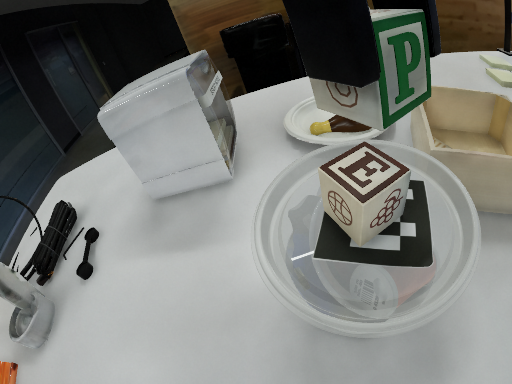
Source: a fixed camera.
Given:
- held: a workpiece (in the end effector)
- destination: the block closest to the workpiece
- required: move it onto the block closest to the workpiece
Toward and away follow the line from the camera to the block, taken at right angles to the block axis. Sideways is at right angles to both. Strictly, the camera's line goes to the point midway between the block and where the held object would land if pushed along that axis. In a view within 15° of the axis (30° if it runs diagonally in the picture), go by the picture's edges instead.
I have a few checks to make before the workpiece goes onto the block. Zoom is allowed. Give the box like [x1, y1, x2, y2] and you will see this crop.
[272, 40, 512, 280]
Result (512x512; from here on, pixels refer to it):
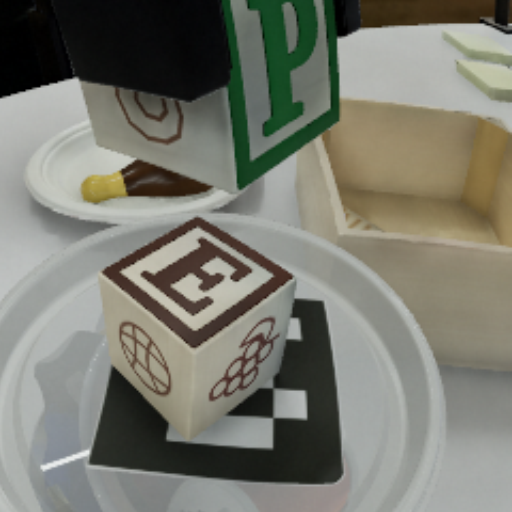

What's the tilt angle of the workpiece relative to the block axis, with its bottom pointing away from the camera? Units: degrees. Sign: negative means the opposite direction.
-1

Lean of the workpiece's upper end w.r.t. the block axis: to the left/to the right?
left

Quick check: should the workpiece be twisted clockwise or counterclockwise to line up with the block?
clockwise

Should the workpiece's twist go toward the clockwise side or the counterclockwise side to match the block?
clockwise

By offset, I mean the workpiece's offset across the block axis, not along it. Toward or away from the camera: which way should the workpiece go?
Away from the camera

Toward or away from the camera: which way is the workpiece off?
Toward the camera

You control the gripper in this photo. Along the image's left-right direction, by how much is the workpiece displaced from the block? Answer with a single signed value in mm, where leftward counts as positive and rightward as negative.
-4.5 mm

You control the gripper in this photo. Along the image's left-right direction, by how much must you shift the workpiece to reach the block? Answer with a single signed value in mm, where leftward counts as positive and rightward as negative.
+4.5 mm
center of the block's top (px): (197, 272)
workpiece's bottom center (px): (219, 131)
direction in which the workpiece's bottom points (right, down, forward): [0.34, 0.71, 0.61]
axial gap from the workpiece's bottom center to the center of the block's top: 31.2 mm
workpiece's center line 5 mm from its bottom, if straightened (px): (217, 102)
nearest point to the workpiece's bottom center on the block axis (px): (191, 126)
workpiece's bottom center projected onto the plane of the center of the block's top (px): (219, 280)
